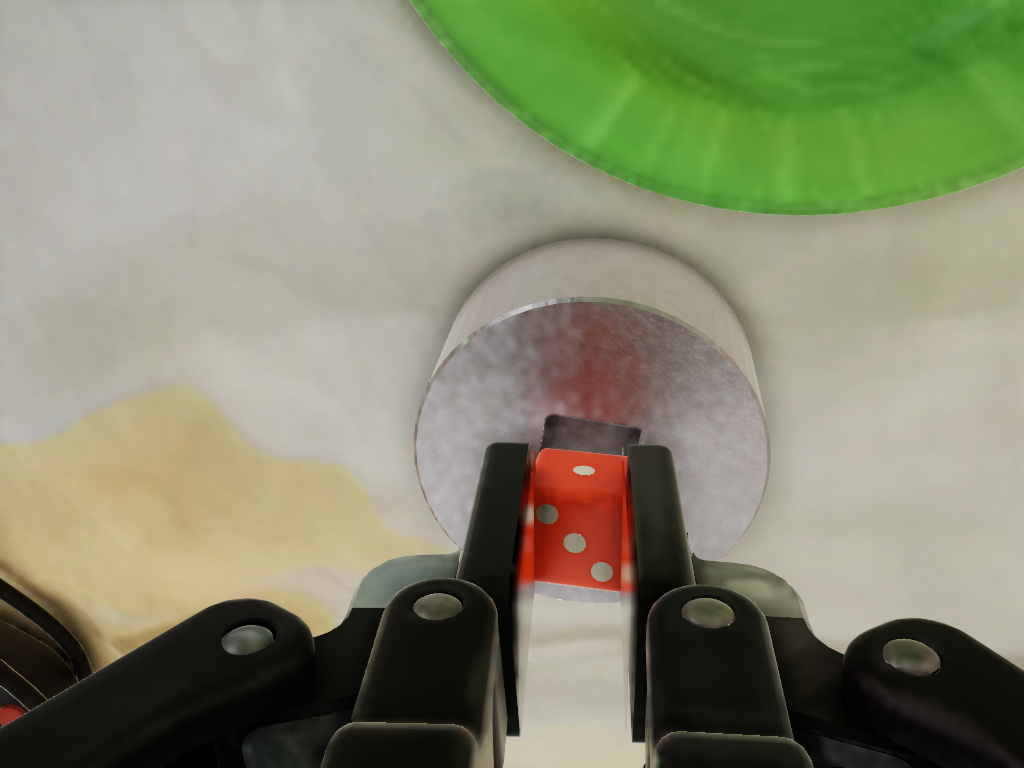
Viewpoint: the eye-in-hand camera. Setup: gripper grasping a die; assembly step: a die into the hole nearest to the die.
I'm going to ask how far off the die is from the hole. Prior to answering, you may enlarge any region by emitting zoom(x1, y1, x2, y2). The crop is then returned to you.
zoom(490, 340, 730, 580)
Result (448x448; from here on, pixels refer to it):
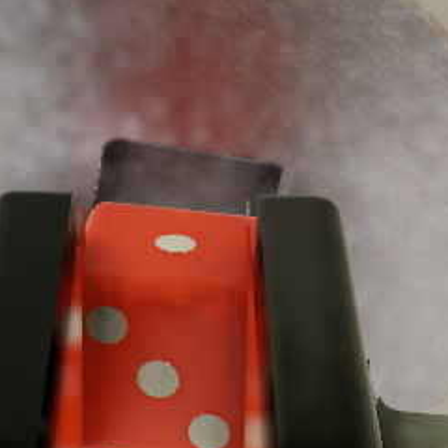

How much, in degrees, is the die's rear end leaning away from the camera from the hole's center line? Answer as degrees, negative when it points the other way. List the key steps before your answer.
Leading end at [181, 288]
10 mm back along its center line: [167, 345]
If it were straight, that would be at [175, 358]
The difference has a component of 11.8 px nearer to the camera
At about 10.53 px/mm, that's 11.8 / 10.53 = 1.1 mm
Its rear end leans asin(1.1 / 10) = 6° that way, so its leading end points further from the camera
So: -6

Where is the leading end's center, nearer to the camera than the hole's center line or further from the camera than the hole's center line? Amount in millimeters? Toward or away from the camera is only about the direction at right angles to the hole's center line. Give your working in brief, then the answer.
Leading end at [181, 288], hole at [183, 231]
Gap along the axis ≈ 8.9 mm
Pushed straight in, it lands at [186, 232]
Its miss has a component of 1.3 px further from the camera
Scale that way ≈ 9.78 px/mm
Offset = 1.3 / 9.78 = 0.1 mm
So: further, 0.1 mm

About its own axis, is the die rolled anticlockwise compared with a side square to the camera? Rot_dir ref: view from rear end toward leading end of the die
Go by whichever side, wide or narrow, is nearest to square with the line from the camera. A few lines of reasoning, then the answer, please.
Across its leading end, its midline runs from [90, 279] to [274, 298]
Square to the camera, that would run from [92, 264] to [271, 313]
So it's rolled about 10° anticlockwise
So: yes

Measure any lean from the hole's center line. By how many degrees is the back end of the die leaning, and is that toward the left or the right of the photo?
4°, toward the left.

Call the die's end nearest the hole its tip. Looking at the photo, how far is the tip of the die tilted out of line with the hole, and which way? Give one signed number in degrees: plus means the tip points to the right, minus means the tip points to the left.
4°

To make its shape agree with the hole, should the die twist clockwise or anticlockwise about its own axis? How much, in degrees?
clockwise, 7 degrees

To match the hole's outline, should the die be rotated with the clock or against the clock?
with

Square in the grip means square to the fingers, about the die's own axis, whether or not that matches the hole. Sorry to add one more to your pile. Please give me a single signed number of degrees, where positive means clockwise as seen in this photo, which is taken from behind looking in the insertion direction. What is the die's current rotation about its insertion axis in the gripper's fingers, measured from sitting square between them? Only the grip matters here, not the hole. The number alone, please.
2

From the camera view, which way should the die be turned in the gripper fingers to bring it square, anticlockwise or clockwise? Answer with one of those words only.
anticlockwise
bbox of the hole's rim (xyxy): [78, 134, 294, 324]
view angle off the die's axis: 27 degrees
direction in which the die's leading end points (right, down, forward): [0.18, -0.34, 0.92]
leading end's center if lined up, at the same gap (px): [178, 287]
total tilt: 8 degrees
